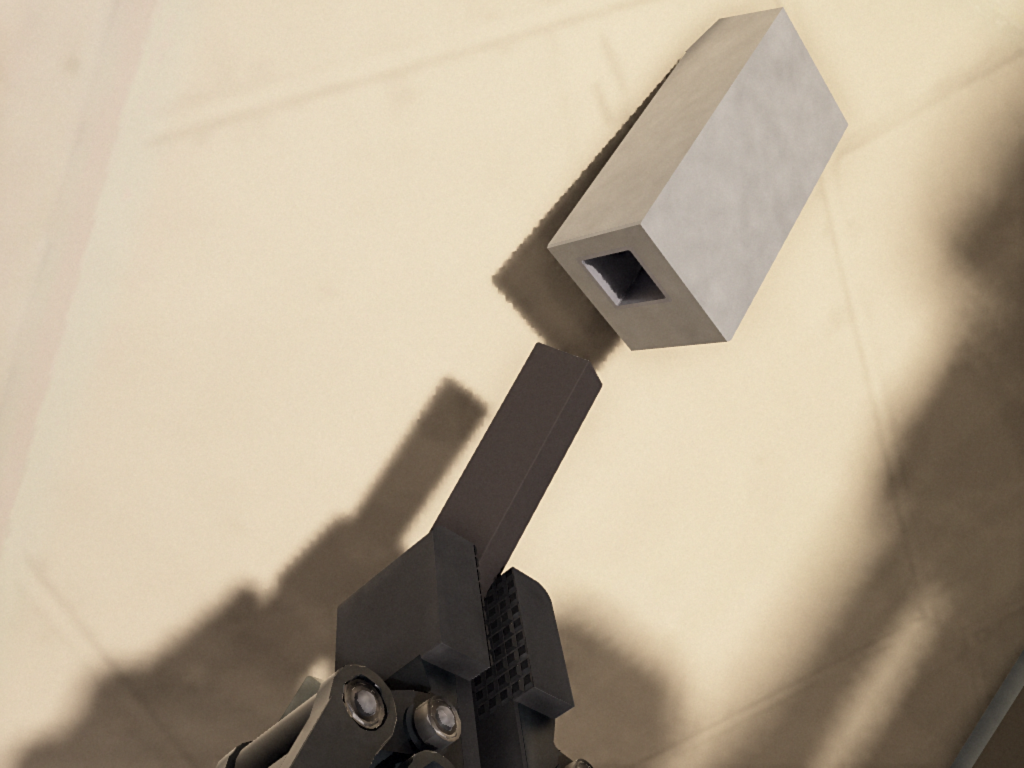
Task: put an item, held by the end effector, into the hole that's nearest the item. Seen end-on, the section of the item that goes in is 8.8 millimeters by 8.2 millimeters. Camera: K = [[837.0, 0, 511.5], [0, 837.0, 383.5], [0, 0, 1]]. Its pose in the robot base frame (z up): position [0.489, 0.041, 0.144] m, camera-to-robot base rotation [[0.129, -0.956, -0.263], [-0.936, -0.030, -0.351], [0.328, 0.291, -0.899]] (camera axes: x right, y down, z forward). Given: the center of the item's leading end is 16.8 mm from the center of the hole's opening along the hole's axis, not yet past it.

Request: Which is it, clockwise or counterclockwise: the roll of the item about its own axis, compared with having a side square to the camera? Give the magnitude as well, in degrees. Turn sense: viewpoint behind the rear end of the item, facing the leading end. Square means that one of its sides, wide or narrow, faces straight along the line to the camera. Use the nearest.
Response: Counterclockwise, 28°
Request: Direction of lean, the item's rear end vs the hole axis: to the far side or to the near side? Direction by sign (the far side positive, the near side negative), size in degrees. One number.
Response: 11
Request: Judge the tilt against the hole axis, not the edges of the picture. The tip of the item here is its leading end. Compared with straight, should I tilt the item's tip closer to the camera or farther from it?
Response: Farther from the camera.
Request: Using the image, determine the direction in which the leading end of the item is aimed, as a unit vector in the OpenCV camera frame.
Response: [0.49, -0.84, 0.24]
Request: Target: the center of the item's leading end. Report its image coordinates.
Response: (570, 362)
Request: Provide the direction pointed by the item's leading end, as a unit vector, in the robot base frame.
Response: [0.81, -0.51, -0.30]
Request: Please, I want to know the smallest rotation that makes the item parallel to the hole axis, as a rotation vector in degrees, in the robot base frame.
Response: [2, 8, -8]
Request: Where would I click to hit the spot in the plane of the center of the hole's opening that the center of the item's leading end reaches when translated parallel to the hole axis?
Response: (624, 279)
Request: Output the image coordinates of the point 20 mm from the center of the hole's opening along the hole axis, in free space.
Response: (558, 379)
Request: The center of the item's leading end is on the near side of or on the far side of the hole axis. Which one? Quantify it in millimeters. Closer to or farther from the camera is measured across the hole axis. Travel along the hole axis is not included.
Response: Near side, 0.2 mm
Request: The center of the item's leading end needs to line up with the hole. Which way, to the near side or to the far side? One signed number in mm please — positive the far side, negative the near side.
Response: 0.2
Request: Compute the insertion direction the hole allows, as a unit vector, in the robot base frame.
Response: [0.67, -0.60, -0.43]
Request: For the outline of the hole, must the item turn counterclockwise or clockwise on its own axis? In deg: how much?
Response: Counterclockwise, 29°
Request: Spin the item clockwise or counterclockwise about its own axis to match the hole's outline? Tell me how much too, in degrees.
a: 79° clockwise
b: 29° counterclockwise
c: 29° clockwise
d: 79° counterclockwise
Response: b
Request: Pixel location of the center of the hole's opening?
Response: (622, 279)
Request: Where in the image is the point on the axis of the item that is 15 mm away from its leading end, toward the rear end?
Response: (519, 454)
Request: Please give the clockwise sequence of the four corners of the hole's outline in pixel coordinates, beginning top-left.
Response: (580, 260), (629, 249), (666, 298), (616, 306)
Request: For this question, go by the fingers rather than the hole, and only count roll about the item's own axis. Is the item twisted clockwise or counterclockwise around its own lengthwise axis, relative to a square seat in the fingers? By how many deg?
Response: Clockwise, 27°
